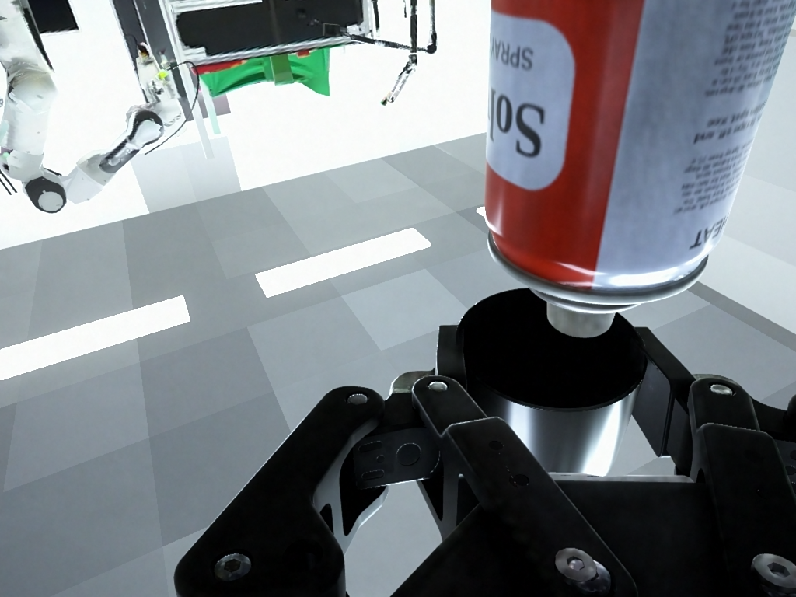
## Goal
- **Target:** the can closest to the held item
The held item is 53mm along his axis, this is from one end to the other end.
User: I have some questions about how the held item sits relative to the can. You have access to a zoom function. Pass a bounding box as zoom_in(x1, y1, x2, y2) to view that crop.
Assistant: zoom_in(430, 270, 690, 530)
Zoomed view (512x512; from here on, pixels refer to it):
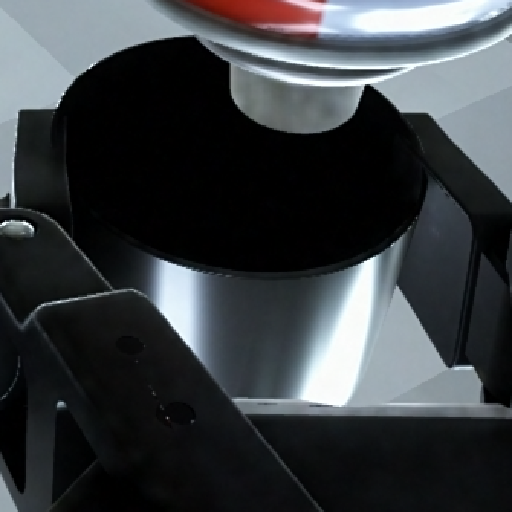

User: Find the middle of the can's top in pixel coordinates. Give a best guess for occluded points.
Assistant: (292, 98)

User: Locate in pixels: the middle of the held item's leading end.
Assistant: (232, 138)

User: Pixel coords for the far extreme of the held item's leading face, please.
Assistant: (250, 37)

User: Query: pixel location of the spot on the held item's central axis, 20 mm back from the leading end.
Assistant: (217, 235)

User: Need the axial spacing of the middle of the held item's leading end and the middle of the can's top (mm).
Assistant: 8.8

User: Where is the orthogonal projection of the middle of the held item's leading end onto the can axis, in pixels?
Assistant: (284, 146)

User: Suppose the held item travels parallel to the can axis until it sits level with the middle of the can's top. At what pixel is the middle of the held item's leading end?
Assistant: (238, 90)

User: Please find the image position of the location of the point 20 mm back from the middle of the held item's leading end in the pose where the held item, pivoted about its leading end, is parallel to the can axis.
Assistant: (219, 236)

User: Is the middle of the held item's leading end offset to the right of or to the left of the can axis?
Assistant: left

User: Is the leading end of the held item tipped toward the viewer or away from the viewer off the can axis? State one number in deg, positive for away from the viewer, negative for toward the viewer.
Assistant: 0

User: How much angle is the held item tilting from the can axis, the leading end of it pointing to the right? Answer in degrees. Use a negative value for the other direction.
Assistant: 1

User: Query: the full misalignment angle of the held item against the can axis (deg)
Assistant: 1
